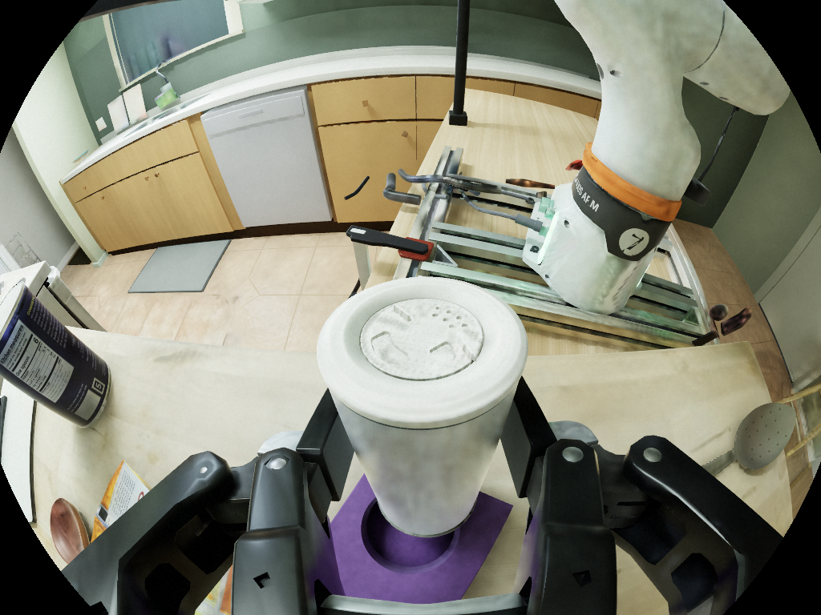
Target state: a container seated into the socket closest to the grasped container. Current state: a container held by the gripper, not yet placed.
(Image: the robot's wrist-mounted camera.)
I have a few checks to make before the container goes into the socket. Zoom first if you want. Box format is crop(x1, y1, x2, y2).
crop(190, 155, 650, 615)
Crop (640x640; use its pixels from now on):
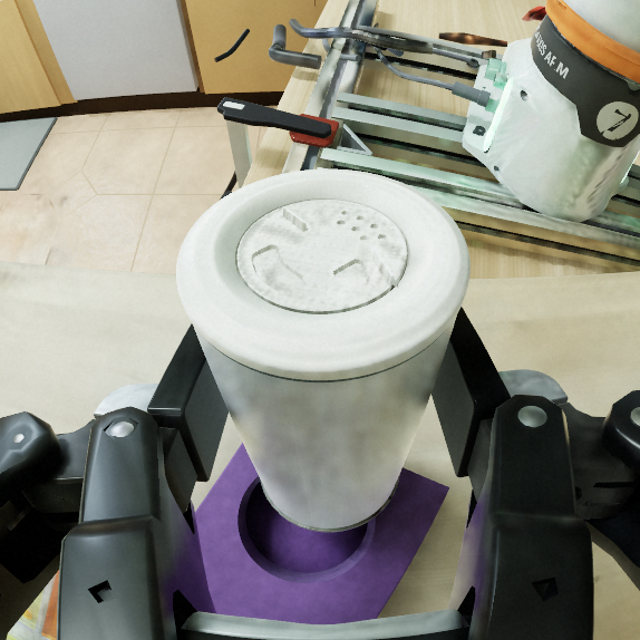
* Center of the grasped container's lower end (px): (329, 467)
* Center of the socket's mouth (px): (306, 521)
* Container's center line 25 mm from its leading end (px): (329, 442)
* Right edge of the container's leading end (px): (399, 462)
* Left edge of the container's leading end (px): (260, 467)
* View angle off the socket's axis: 5 degrees
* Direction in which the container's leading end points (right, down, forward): [0.05, 0.81, 0.58]
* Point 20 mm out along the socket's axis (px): (305, 526)
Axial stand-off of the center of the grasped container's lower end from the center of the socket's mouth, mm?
Can't tell exactly when looking along the axis: probably 0 to 14 mm. A side view would settle it.
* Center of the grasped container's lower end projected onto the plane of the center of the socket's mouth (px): (328, 468)
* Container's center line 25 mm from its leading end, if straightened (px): (333, 464)
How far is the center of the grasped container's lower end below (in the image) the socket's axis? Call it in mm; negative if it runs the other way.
-21.8
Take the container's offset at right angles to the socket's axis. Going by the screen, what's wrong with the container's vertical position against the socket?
It's high
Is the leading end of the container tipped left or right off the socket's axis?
Right
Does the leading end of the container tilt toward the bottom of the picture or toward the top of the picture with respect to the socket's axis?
Down
